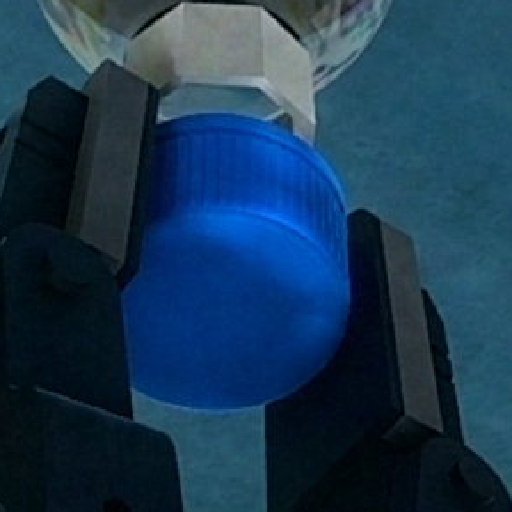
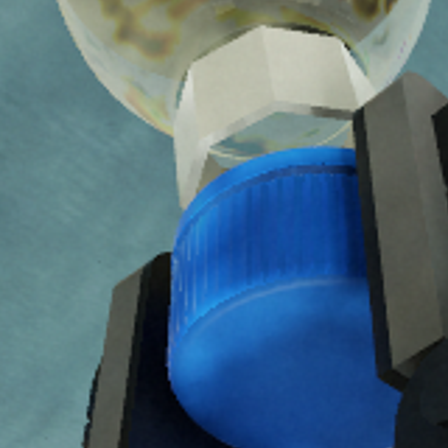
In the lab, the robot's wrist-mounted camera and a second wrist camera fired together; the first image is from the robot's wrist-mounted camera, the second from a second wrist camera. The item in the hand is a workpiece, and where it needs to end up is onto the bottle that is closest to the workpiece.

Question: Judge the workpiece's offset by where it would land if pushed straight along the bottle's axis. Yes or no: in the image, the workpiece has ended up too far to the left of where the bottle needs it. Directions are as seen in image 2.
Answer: No

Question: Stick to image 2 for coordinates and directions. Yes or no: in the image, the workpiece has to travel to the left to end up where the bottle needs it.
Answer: Yes

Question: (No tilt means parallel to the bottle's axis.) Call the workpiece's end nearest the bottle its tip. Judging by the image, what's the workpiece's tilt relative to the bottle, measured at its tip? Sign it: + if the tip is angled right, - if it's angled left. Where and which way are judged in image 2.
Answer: 6°

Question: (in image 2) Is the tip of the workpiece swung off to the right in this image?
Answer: Yes.

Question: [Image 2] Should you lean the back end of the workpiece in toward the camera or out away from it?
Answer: away
